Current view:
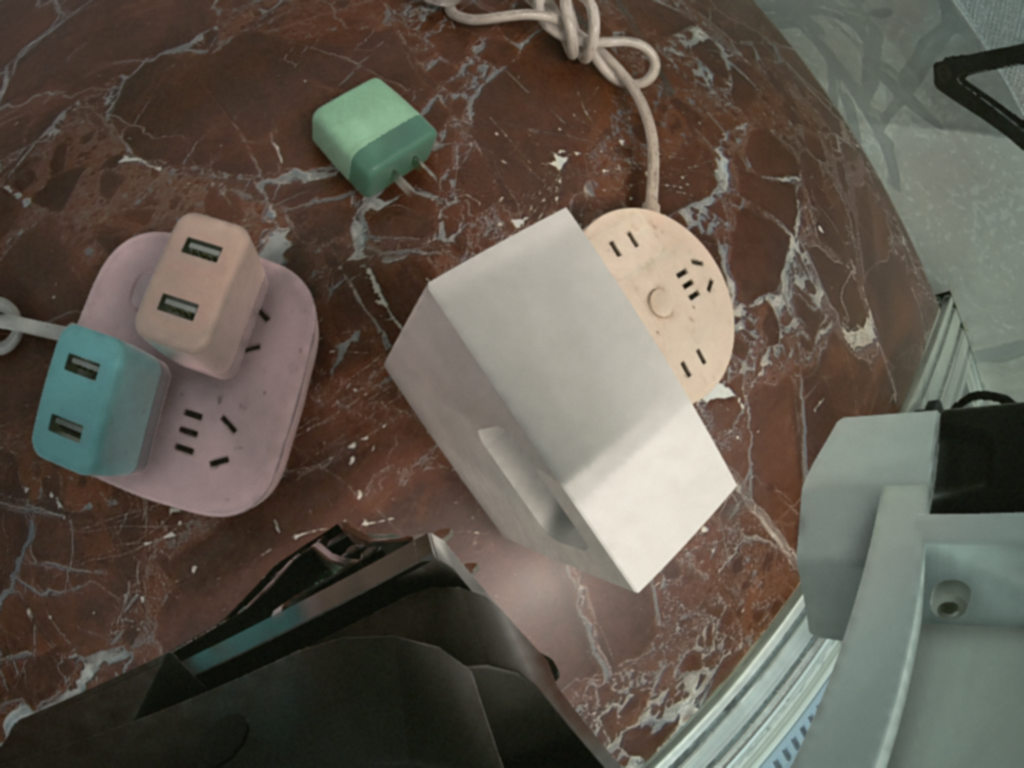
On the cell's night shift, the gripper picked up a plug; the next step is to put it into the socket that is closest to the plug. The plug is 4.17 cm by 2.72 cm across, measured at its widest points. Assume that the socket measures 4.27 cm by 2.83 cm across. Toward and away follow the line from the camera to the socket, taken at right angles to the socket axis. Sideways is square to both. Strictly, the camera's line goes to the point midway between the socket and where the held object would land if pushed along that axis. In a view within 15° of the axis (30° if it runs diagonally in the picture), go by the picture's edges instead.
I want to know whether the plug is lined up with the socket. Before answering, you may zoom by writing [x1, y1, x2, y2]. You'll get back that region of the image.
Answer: [420, 340, 710, 630]
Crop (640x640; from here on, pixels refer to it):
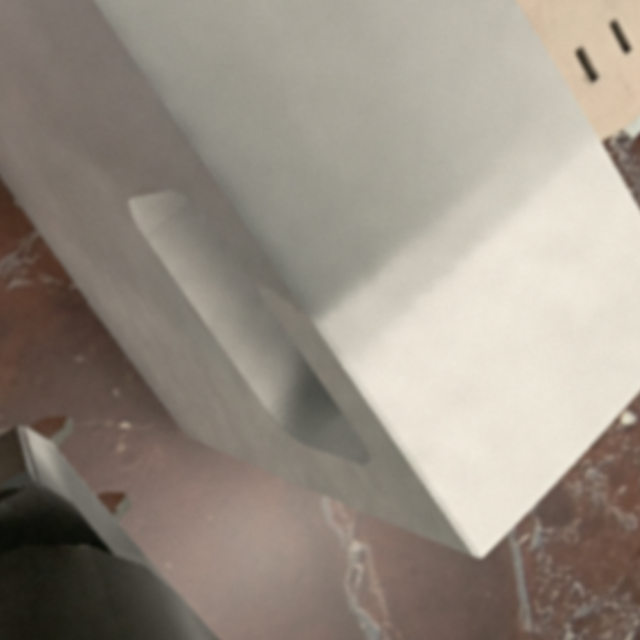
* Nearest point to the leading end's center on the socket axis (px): (86, 456)
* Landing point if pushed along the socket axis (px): (250, 328)
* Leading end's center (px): (89, 457)
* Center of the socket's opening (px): (244, 330)
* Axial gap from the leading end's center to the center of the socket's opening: 25.8 mm
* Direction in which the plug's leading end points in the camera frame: [0.49, -0.49, 0.72]
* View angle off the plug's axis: 62 degrees

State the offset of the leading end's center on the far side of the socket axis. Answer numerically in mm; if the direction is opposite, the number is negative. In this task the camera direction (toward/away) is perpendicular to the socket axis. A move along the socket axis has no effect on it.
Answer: -2.7

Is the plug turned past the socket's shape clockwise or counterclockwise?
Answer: clockwise

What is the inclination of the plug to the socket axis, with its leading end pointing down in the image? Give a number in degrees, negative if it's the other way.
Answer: -11

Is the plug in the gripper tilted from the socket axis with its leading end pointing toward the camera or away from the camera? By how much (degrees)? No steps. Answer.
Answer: 23 degrees away

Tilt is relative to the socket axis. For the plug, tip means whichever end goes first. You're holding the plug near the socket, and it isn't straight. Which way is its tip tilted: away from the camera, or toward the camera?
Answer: away
